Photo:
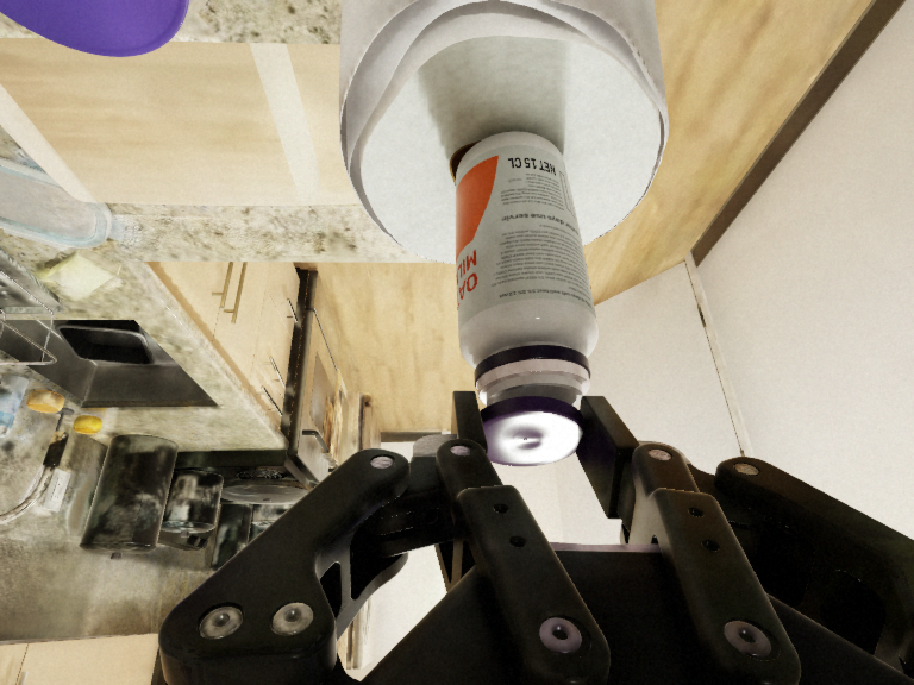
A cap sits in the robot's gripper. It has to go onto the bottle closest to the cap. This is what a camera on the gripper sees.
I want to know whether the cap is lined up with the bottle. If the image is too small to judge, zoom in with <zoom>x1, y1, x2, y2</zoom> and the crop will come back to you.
<zoom>410, 340, 650, 580</zoom>
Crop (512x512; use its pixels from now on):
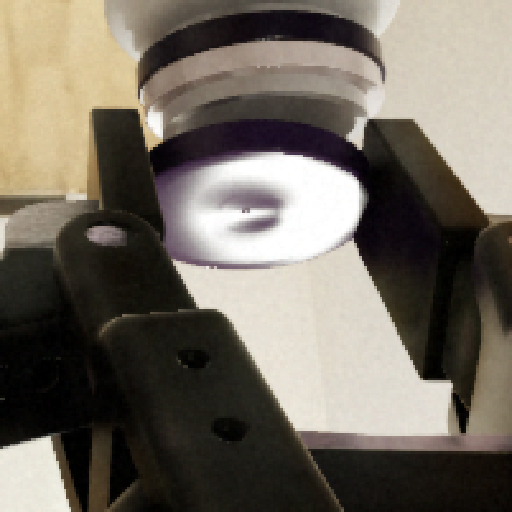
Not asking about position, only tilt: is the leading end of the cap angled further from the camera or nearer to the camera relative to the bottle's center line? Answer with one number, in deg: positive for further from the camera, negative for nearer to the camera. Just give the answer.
12
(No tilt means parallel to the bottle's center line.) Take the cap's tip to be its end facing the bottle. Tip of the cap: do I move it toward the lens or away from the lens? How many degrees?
Toward the lens, 12°
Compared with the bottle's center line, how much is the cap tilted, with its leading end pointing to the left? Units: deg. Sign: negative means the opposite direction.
0
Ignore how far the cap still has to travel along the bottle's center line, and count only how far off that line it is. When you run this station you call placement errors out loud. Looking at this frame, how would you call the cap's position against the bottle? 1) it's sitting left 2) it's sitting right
1
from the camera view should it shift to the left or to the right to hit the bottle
to the right
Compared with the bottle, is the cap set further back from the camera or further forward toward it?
Further back
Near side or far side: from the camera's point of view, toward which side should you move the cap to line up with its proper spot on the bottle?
Near side
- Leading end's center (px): (247, 187)
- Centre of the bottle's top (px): (264, 132)
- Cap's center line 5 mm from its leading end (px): (250, 215)
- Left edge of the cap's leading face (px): (126, 196)
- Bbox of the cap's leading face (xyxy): [125, 118, 372, 244]
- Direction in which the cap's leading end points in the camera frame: [0.00, -0.77, 0.64]
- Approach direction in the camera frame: [-0.03, -0.88, 0.47]
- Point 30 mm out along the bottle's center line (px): (286, 327)
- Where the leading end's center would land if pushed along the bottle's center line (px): (243, 138)
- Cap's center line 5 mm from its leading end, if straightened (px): (250, 218)
